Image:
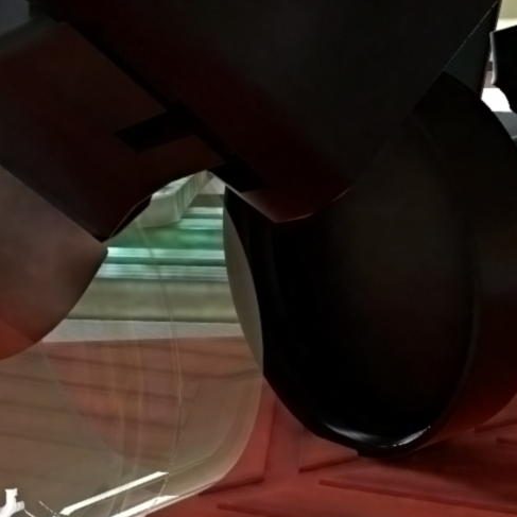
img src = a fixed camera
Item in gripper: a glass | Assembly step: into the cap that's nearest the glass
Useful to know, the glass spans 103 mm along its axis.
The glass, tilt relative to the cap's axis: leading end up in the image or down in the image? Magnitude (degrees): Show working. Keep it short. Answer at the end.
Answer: Leading end at (127, 304)
10 mm back along its center line: (48, 325)
If it were straight, that would be at (43, 321)
The difference has a component of 5.0 px down in the image
At about 9.52 px/mm, that's 5.0 / 9.52 = 0.5 mm
Its back end leans asin(0.5 / 10) = 3° that way, so its leading end points up in the image
Answer: Up, 3°
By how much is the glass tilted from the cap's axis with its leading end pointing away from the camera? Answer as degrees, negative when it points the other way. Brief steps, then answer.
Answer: If it were straight, the glass would be seen about 61° from end-on
It's seen about 56° from end-on
Its back end leans 61 - 56 = 5° towards the camera, so its leading end points away from the camera
Answer: 5
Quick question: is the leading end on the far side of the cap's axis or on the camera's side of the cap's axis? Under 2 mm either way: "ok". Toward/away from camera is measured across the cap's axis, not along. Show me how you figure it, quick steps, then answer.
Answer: Leading end at (127, 304), cap at (338, 265)
Gap along the axis ≈ 30.1 mm
Pushed straight in, it lands at (337, 261)
Its miss has a component of 0.4 px towards the camera
Scale that way ≈ 4.9 px/mm
Offset = 0.4 / 4.9 = 0.1 mm
Answer: ok
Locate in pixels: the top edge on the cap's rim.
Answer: (298, 76)
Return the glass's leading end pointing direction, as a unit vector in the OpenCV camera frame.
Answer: [0.63, -0.22, 0.74]
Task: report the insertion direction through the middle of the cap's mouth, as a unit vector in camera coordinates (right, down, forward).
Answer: [0.70, -0.18, 0.69]
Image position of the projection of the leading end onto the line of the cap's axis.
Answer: (128, 308)
